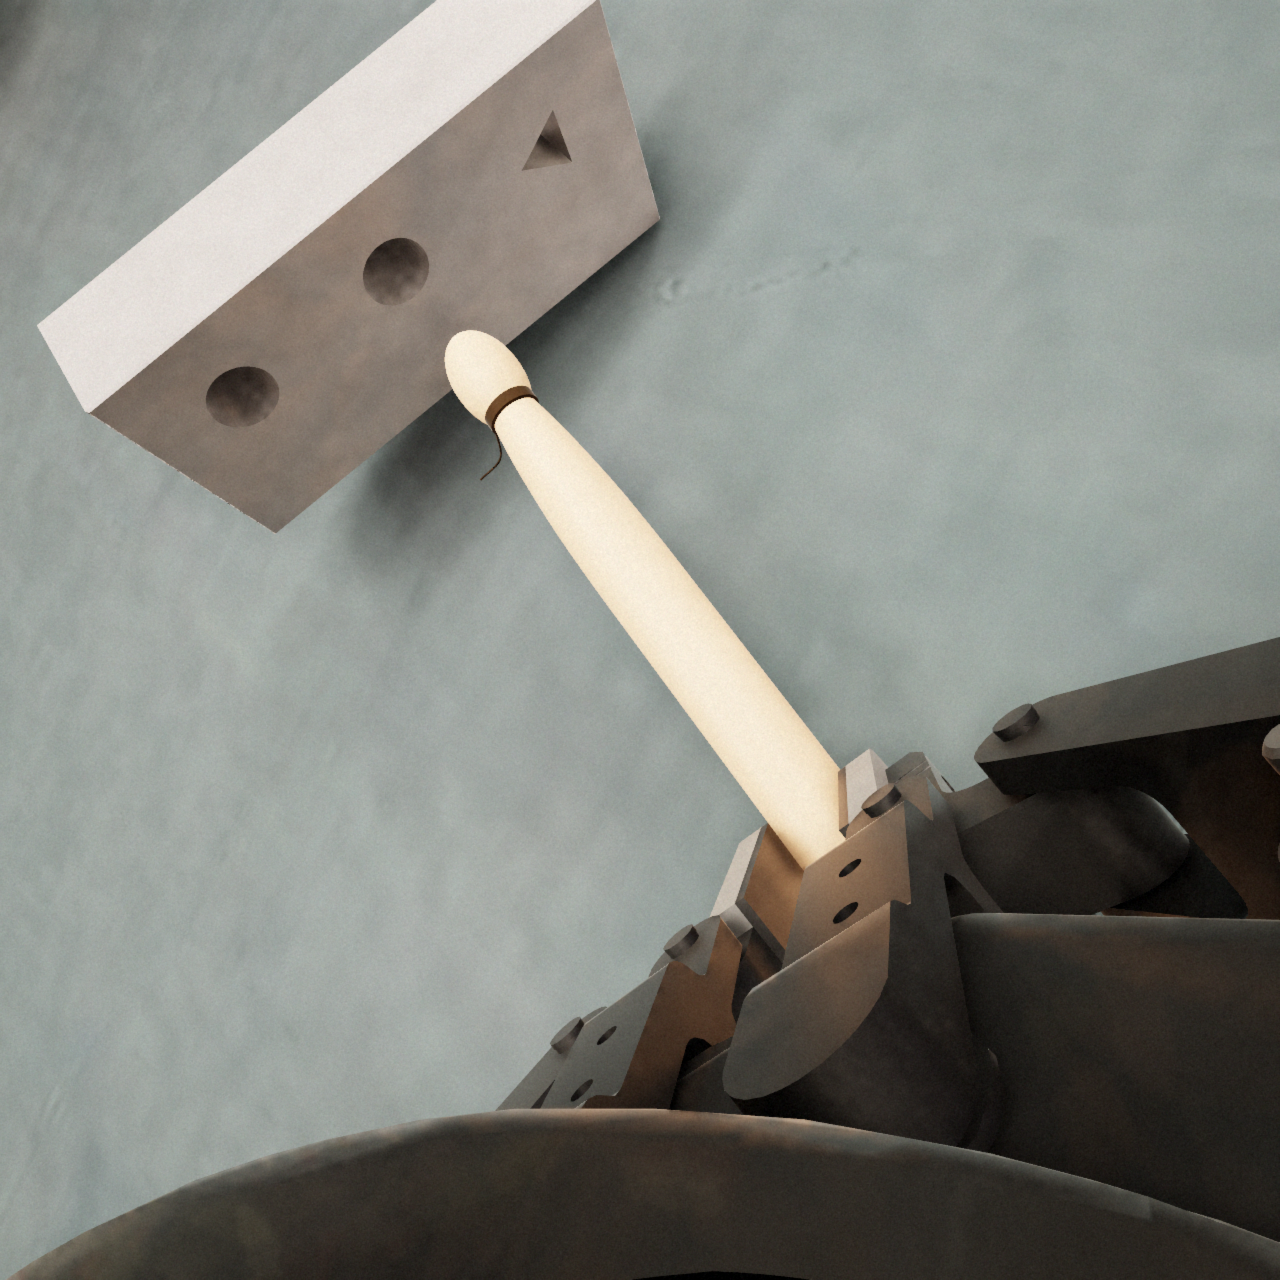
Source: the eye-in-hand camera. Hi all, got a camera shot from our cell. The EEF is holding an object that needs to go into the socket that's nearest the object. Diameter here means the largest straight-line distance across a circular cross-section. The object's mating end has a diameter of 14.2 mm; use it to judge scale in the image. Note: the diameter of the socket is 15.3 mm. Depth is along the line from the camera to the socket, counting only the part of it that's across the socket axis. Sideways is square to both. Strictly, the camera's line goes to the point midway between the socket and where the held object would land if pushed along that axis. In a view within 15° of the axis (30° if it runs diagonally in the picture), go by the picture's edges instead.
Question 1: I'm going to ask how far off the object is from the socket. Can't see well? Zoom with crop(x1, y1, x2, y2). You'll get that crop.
crop(290, 200, 630, 540)
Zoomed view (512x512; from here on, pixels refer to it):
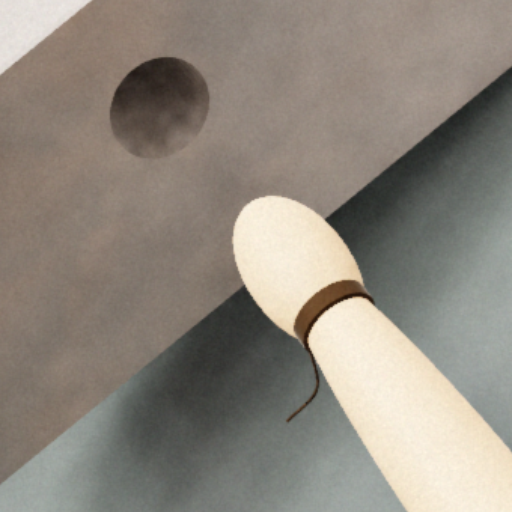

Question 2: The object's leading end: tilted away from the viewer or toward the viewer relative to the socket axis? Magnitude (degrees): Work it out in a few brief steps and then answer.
Leading end at (252, 209)
50 mm back along its center line: (460, 484)
If it were straight, that would be at (461, 446)
The difference has a component of 32.0 px away from the viewer
At about 4.15 px/mm, that's 32.0 / 4.15 = 7.7 mm
Its tail end leans asin(7.7 / 50) = 9° that way, so its leading end points toward the viewer
Answer: 9 degrees toward

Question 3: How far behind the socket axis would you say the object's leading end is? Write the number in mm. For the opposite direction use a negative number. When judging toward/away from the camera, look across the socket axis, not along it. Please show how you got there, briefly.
Leading end at (252, 209), socket at (160, 109)
Gap along the axis ≈ 23.2 mm
Pushed straight in, it lands at (170, 116)
Its miss has a component of 11.9 px away from the viewer
Scale that way ≈ 6.0 px/mm
Offset = 11.9 / 6.0 = 2.0 mm
Answer: 2.0

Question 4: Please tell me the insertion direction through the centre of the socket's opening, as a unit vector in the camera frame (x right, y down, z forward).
[-0.59, -0.71, 0.38]

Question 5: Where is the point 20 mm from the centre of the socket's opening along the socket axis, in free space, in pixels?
(231, 189)

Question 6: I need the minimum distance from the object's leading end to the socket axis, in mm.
2.0

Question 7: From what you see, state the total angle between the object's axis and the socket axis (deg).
10
